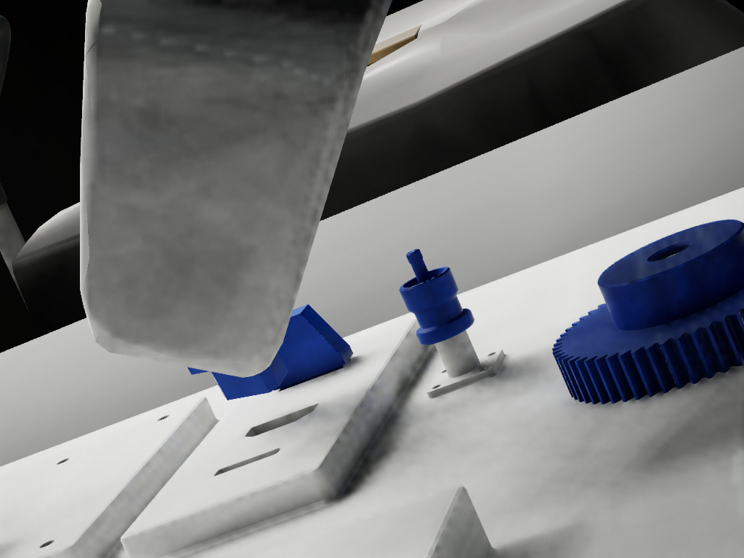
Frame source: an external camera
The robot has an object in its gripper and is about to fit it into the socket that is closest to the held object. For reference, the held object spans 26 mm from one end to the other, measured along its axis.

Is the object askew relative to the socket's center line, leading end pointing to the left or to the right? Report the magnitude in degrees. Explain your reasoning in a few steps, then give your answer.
Leading end at (254, 386)
10 mm back along its center line: (236, 354)
If it were straight, that would be at (237, 349)
The difference has a component of 3.0 px to the left
At about 4.13 px/mm, that's 3.0 / 4.13 = 0.7 mm
Its top leans asin(0.7 / 10) = 4° that way, so its leading end points to the right
=> Right, 4 degrees

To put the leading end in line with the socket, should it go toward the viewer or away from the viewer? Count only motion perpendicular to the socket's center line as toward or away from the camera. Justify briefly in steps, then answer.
Leading end at (254, 386), socket at (281, 420)
Gap along the axis ≈ 9.1 mm
Pushed straight in, it lands at (269, 419)
Its miss has a component of 5.7 px away from the viewer
Scale that way ≈ 0.84 px/mm
Offset = 5.7 / 0.84 = 6.8 mm
=> Toward

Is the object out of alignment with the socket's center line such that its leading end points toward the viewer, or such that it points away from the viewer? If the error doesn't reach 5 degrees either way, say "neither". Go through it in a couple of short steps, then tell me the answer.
If it were straight, the object would be seen about 79° from end-on
It's seen about 65° from end-on
Its top leans 79 - 65 = 14° toward the viewer, so its leading end points away from the viewer
=> Away

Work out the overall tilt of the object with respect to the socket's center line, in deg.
15 degrees
